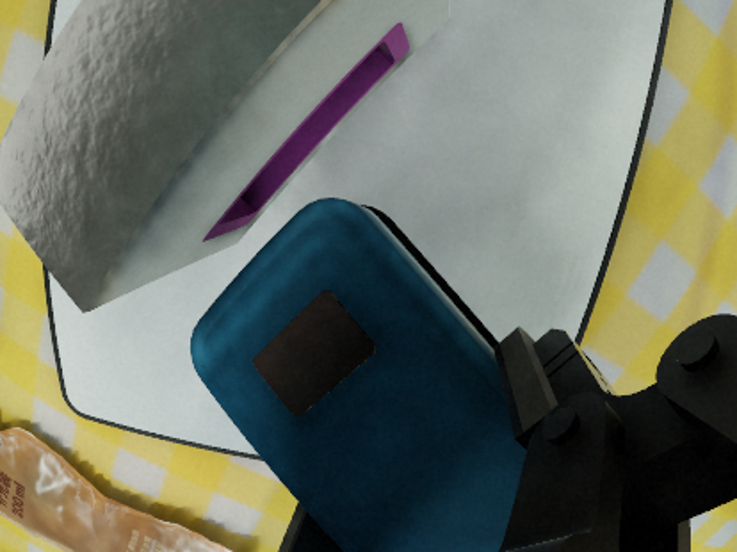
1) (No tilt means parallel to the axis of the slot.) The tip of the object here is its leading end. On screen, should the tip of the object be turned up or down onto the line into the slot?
down

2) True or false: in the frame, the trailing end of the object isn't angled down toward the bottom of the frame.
False

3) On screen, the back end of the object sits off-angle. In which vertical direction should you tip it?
Up

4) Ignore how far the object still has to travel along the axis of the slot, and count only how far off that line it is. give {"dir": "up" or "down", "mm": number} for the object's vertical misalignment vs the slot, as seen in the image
{"dir": "down", "mm": 28}

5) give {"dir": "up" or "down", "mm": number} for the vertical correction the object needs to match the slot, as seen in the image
{"dir": "up", "mm": 28}

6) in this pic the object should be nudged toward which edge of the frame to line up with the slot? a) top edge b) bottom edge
a

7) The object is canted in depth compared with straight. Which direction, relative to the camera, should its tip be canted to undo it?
Toward the camera
